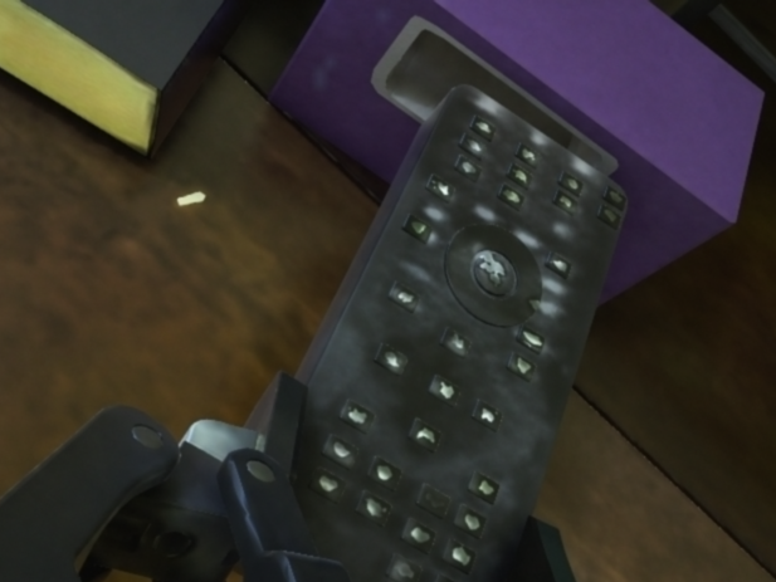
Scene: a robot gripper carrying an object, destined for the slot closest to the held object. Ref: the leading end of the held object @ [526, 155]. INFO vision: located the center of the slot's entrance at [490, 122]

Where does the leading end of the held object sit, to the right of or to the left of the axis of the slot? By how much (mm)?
Right, 13.2 mm

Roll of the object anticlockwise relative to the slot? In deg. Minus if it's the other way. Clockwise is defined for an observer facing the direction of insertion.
1

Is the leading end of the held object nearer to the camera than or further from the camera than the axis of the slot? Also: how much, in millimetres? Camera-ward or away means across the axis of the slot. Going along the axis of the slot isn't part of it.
Nearer, 3.8 mm

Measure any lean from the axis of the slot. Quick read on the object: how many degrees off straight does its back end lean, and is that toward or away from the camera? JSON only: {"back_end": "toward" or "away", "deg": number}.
{"back_end": "away", "deg": 3}

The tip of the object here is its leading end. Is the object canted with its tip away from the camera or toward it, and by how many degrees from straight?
Tip toward the camera, 3°

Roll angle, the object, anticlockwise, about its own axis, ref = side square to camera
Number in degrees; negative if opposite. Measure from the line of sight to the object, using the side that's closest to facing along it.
-18

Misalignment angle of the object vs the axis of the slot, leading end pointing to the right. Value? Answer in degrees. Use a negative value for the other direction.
-1

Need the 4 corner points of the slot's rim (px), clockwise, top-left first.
[426, 24], [607, 158], [546, 207], [378, 87]

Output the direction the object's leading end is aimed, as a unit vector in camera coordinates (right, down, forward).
[0.36, -0.77, 0.52]

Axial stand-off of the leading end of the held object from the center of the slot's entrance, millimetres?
10.3 mm

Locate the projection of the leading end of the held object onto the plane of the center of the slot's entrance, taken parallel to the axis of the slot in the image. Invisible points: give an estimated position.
[536, 131]
